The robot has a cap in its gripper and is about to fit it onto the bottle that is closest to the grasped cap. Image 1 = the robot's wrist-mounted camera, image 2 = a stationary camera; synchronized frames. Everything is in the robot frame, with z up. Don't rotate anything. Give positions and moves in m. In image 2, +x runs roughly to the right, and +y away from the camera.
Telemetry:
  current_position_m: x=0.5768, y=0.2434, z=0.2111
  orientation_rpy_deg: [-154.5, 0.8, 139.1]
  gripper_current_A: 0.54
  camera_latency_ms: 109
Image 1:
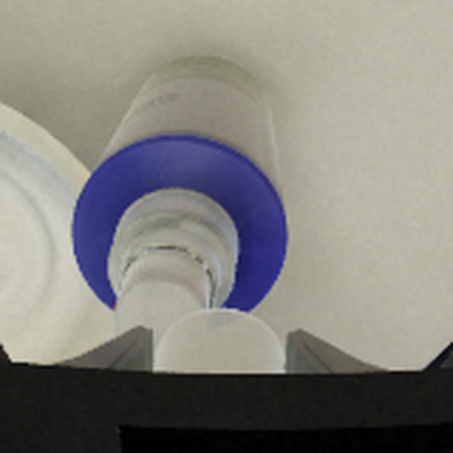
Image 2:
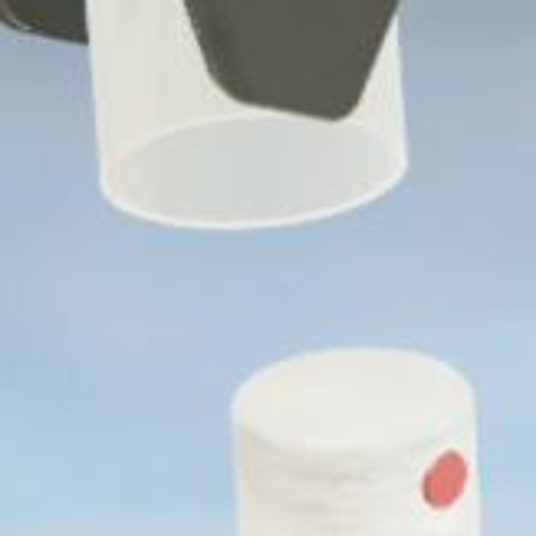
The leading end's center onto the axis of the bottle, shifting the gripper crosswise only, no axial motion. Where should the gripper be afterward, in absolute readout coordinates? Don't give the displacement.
x=0.5841, y=0.2346, z=0.2111
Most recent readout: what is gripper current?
0.54 A
